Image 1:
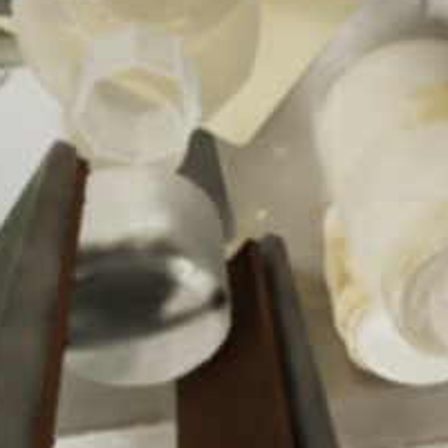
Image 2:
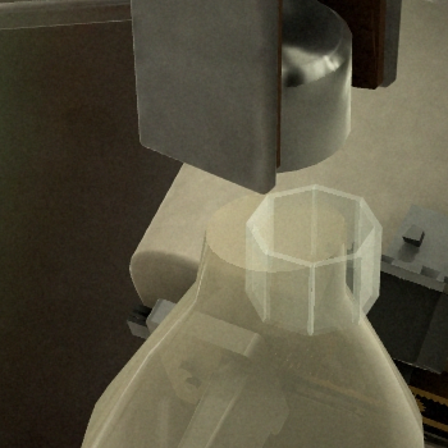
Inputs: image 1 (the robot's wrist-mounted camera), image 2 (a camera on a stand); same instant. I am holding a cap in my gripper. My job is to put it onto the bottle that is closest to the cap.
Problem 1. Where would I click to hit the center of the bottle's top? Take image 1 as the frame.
(136, 115)
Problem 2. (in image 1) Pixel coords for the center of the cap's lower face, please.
(134, 233)
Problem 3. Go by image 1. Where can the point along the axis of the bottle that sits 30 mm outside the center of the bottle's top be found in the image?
(131, 225)
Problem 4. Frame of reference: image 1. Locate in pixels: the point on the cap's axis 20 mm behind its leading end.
(131, 331)
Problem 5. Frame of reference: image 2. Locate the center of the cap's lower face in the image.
(266, 123)
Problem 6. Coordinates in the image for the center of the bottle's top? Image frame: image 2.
(314, 224)
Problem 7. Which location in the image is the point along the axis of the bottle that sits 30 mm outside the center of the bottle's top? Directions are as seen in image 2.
(318, 90)
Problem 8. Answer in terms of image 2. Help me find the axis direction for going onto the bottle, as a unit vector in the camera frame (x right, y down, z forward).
[0.04, 0.78, 0.62]
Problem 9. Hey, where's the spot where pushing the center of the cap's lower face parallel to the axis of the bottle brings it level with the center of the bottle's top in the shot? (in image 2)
(265, 222)
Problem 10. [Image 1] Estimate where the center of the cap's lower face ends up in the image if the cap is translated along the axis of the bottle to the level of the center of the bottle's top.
(137, 153)
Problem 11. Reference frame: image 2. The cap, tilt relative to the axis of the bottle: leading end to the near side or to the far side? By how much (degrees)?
0°
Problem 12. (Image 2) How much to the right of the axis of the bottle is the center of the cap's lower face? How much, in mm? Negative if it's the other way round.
-9.0
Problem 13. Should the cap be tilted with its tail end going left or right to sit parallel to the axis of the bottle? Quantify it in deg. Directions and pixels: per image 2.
right, 1°
